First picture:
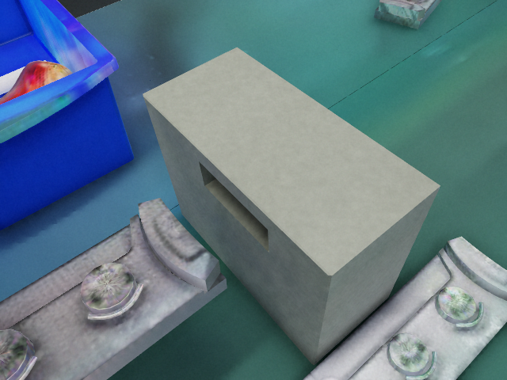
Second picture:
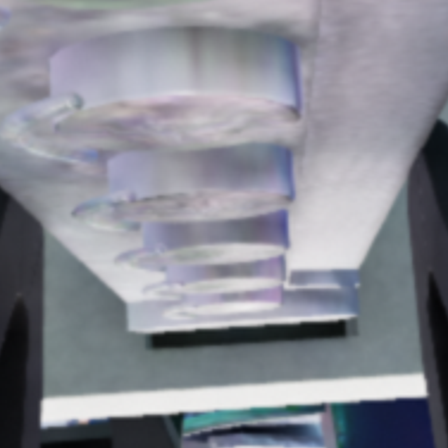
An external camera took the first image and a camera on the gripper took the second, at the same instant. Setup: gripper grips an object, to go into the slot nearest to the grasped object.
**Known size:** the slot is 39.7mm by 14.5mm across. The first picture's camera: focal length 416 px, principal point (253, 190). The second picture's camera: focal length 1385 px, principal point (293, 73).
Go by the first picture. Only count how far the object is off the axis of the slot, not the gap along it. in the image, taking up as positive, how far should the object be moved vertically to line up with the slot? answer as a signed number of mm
+2 mm
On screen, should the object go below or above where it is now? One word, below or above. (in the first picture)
above
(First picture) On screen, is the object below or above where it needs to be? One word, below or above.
below
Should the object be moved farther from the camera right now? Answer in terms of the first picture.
Yes
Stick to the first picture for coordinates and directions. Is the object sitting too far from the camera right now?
No
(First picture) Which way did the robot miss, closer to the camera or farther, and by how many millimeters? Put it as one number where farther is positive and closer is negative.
-1 mm
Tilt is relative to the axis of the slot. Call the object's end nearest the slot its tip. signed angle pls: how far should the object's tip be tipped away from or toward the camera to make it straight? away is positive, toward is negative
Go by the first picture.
-4°
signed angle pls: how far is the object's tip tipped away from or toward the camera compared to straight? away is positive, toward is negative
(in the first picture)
+4°
